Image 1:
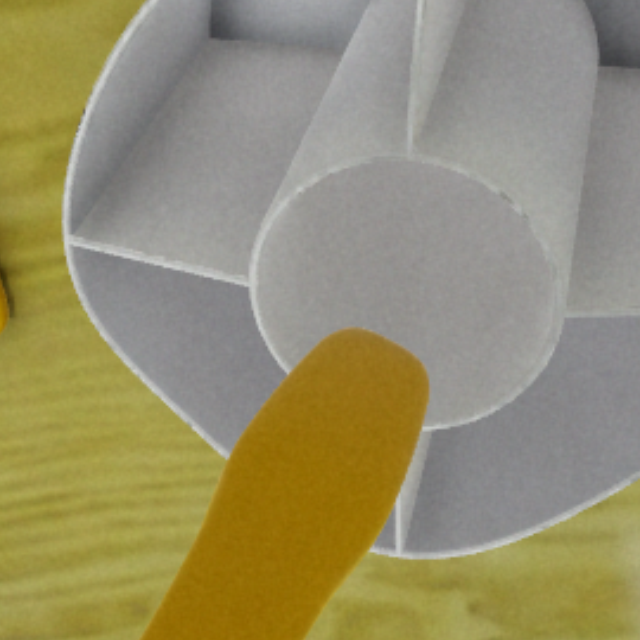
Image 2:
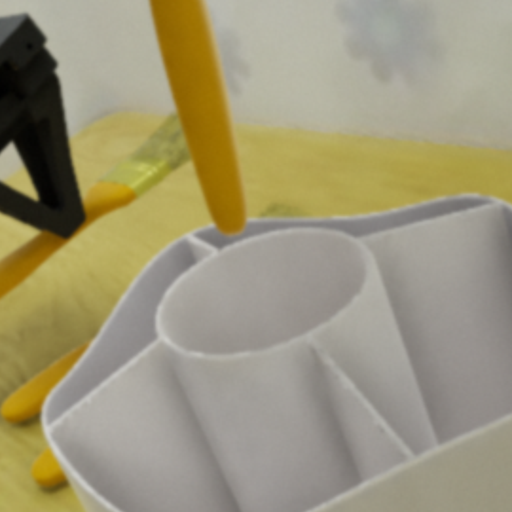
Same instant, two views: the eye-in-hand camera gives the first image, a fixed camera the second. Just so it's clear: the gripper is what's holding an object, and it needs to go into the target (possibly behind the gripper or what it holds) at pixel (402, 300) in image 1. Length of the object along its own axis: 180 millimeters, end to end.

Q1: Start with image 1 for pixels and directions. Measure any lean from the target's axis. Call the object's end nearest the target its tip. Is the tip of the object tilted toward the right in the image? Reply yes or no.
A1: yes

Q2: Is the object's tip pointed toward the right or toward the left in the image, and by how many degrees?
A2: Toward the right, 5°

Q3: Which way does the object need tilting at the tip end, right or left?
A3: Left

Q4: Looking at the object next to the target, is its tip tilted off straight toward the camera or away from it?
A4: Its tip is tilted off away from the camera.

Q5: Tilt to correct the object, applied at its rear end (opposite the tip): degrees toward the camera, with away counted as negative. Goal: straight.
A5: -7°

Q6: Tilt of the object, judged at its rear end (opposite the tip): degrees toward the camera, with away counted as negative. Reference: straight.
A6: 7°
